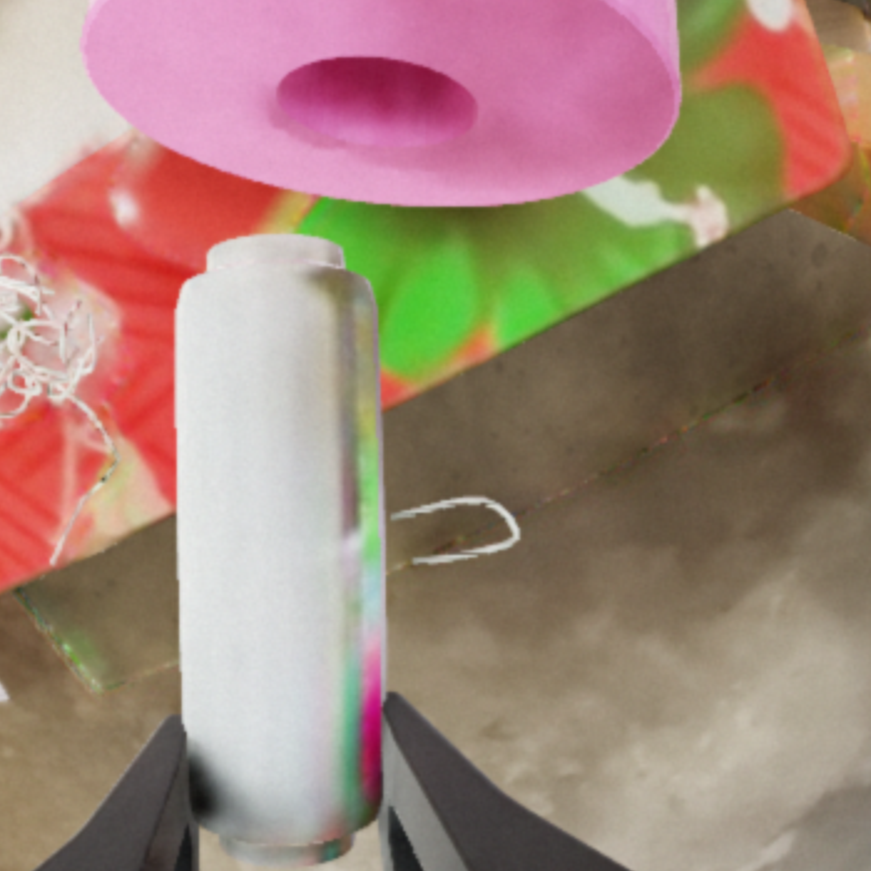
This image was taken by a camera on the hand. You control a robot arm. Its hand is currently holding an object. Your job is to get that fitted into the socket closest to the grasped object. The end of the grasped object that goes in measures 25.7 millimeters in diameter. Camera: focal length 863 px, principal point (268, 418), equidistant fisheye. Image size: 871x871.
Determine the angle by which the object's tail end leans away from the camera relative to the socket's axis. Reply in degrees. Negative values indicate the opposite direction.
-0.6

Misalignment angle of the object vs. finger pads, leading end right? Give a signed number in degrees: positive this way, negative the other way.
1.5

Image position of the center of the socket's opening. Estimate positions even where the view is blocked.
(377, 105)

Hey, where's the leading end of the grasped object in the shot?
(275, 254)

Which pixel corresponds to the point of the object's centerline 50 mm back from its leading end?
(283, 645)

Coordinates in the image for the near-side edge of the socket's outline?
(387, 58)

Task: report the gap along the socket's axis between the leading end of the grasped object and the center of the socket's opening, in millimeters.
22.8 mm

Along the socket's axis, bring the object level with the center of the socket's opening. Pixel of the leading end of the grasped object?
(296, 98)

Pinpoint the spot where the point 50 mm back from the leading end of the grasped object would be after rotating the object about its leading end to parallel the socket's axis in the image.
(225, 641)
